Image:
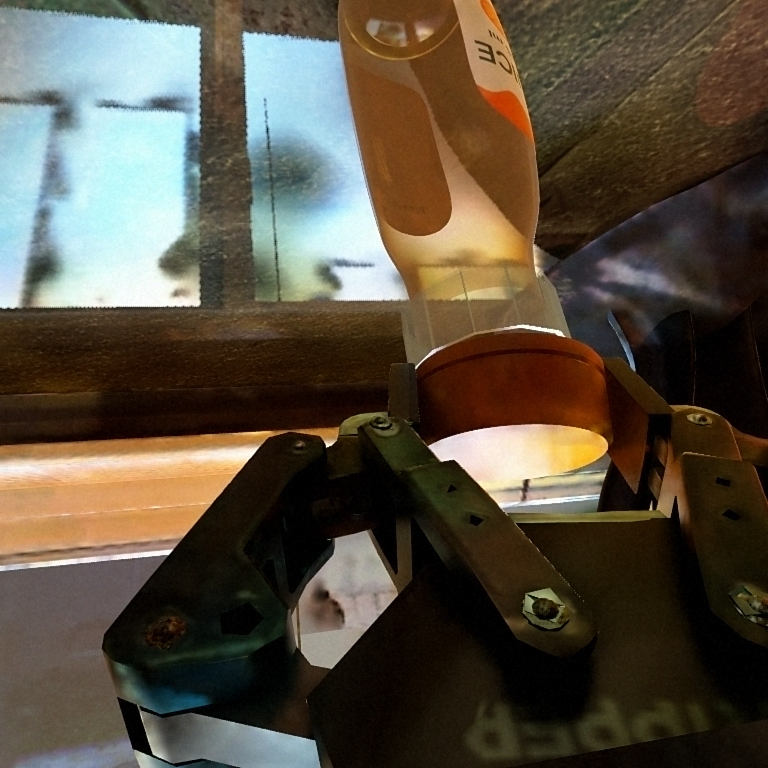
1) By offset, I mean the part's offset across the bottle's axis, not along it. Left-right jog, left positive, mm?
3.1 mm
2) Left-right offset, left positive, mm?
-3.1 mm
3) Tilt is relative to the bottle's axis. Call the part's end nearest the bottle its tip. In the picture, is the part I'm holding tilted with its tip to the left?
No
